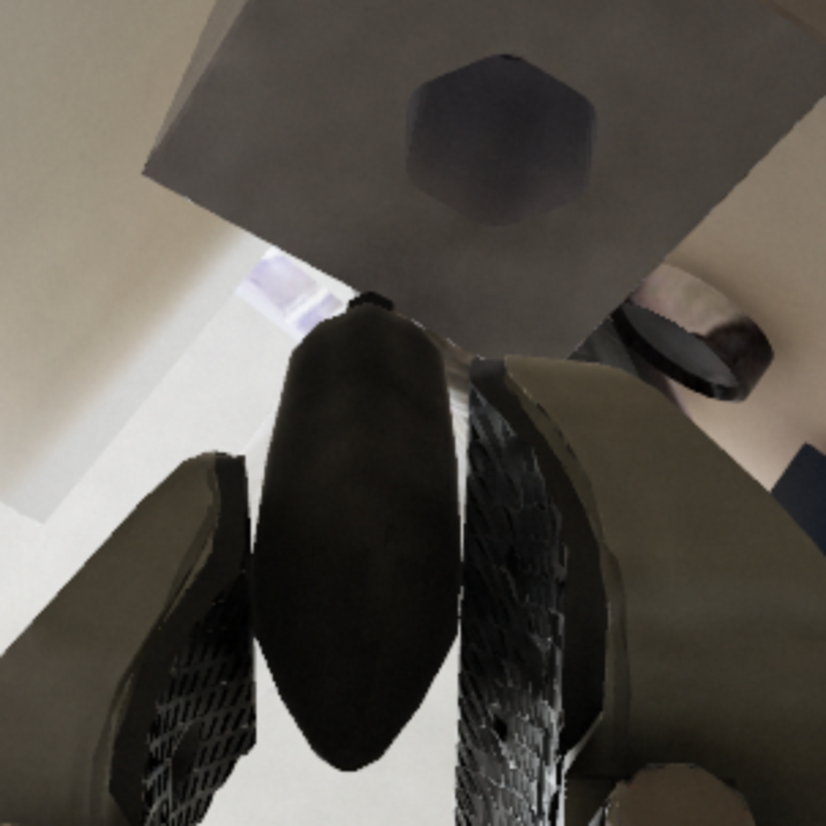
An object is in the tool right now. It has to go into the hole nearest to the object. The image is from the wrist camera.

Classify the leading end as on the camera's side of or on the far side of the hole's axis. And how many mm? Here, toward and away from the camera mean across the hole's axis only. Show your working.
Leading end at (370, 312), hole at (499, 144)
Gap along the axis ≈ 9.2 mm
Pushed straight in, it lands at (382, 258)
Its miss has a component of 132.7 px away from the camera
Scale that way ≈ 7.49 px/mm
Offset = 132.7 / 7.49 = 17.7 mm
So: Far side, 17.7 mm

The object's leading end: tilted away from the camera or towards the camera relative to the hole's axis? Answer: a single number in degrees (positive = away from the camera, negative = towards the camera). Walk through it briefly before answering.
If it were straight, the object would be seen about 41° from end-on
It's seen about 37° from end-on
Its rear end leans 41 - 37 = 4° towards the camera, so its leading end points away from the camera
So: +4

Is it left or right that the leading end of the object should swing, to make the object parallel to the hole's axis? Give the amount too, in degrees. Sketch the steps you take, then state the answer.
Leading end at (370, 312)
50 mm back along its center line: (351, 687)
If it were straight, that would be at (287, 707)
The difference has a component of 60.9 px right
At about 12.3 px/mm, that's 60.9 / 12.3 = 5.0 mm
Its rear end leans asin(5.0 / 50) = 6° that way, so its leading end points left
So: Right, 6°

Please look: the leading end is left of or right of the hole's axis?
Left
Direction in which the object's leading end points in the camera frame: [0.01, -0.61, 0.79]
